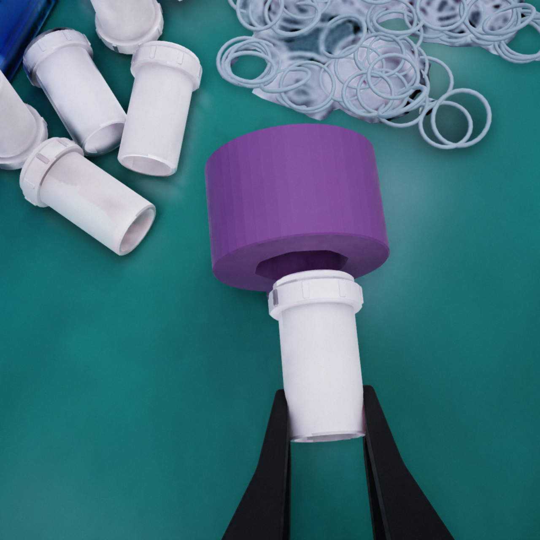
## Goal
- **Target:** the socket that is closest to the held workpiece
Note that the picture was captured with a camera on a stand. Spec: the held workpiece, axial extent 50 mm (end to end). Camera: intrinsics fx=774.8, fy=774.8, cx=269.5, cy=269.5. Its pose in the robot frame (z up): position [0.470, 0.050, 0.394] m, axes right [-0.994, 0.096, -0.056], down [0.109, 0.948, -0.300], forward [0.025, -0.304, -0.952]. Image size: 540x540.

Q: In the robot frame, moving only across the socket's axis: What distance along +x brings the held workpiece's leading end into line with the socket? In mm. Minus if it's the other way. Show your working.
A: Move right ≈ -3.4 mm, along [-1.00, 0.00, 0.02]
Move farther from the camera ≈ 3.9 mm, along [-0.02, 0.00, -1.00]
x: -3.4 × -1.0 + 3.9 × -0.02 = 3.3 mm
So: +3.3
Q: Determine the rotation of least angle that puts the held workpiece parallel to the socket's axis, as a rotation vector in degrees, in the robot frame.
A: [0, 0, 1]
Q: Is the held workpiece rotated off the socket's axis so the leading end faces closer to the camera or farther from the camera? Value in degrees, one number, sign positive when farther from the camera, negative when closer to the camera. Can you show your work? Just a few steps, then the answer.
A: If it were straight, the held workpiece would be seen about 74° from end-on
It's seen about 73° from end-on
Its back end leans 74 - 73 = 1° closer to the camera, so its leading end points farther from the camera
So: +1
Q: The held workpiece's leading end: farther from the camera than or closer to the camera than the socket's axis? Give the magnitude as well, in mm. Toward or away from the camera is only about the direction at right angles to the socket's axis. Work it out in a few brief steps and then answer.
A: Leading end at (313,281), socket at (301,266)
Gap along the axis ≈ 7.0 mm
Pushed straight in, it lands at (310,261)
Its miss has a component of 3.6 px closer to the camera
Scale that way ≈ 0.92 px/mm
Offset = 3.6 / 0.92 = 3.9 mm
So: 3.9 mm closer
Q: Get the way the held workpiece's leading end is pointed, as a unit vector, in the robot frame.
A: [-0.02, -1.00, 0.00]
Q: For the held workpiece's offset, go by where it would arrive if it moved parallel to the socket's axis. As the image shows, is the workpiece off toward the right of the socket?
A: Yes
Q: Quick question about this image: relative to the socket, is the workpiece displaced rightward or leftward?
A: It's displaced rightward.
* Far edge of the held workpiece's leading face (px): (314,292)
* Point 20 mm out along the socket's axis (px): (307,323)
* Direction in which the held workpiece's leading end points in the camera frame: [-0.07, -0.95, 0.31]
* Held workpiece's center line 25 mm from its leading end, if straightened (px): (322,356)
